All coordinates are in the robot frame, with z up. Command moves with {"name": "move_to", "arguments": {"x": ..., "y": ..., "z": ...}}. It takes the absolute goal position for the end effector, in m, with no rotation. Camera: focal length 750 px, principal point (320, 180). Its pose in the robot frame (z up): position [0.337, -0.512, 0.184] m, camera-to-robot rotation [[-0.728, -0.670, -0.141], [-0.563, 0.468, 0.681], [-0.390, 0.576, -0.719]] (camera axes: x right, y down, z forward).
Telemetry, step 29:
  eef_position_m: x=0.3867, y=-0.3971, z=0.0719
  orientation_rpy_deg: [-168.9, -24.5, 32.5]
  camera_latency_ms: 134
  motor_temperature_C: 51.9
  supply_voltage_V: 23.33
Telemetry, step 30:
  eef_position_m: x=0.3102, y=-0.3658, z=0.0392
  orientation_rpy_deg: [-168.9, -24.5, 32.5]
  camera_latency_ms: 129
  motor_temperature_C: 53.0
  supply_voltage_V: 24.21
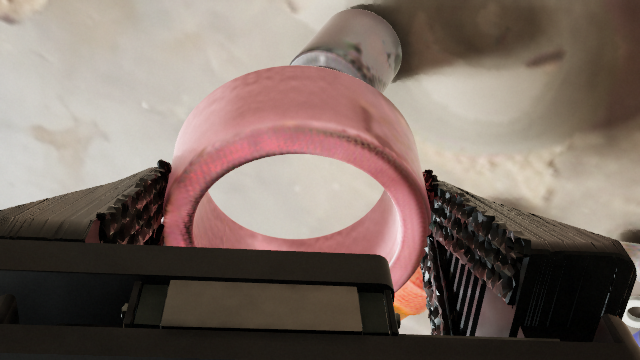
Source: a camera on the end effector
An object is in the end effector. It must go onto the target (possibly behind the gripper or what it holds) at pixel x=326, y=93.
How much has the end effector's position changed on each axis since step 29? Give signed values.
x=-0.0765, y=0.0313, z=-0.0327

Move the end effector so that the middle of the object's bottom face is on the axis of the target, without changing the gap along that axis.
{"name": "move_to", "arguments": {"x": 0.3184, "y": -0.3790, "z": 0.0392}}

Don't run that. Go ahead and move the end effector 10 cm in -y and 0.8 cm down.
{"name": "move_to", "arguments": {"x": 0.3102, "y": -0.4658, "z": 0.0312}}
